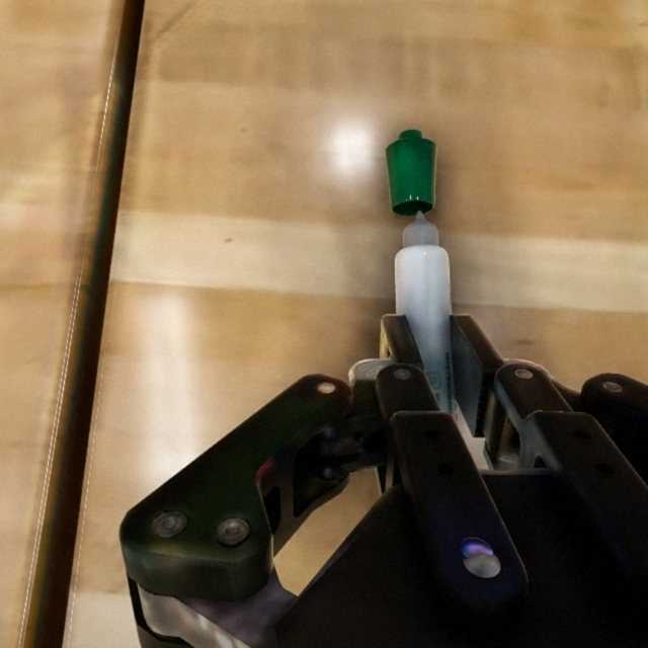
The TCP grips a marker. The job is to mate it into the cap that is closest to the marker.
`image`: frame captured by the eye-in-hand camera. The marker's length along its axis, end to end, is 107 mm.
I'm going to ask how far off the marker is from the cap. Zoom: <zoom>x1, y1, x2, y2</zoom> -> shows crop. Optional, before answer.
<zoom>360, 160, 530, 330</zoom>
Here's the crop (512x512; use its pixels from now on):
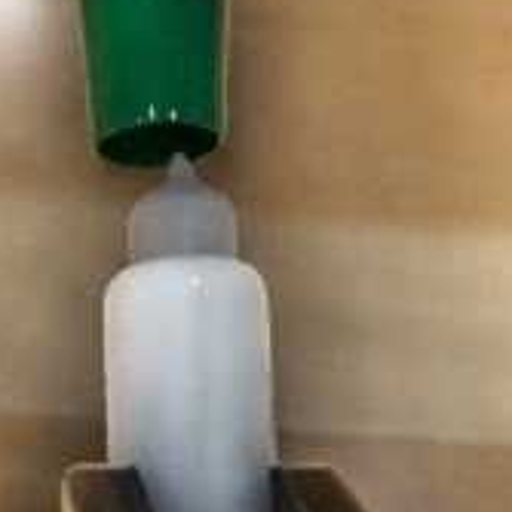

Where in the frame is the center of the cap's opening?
(157, 145)

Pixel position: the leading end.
(178, 154)

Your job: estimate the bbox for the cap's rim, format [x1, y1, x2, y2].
[97, 122, 217, 166]

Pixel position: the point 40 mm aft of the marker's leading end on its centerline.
(193, 498)

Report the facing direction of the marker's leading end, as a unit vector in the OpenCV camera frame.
[0.00, -0.97, 0.22]

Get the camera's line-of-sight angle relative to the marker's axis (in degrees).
65°

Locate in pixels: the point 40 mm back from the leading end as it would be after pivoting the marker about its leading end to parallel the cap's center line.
(189, 503)

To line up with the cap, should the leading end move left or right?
Left

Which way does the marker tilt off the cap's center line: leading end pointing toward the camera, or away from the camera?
Away

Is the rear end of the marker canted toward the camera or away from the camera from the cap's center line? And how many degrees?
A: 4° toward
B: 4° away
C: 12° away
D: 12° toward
A

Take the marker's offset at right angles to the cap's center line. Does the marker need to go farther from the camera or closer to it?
Farther from the camera, by 3.3 mm.

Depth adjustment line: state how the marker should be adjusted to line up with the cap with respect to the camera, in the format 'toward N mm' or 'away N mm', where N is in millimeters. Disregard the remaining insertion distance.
away 3.3 mm
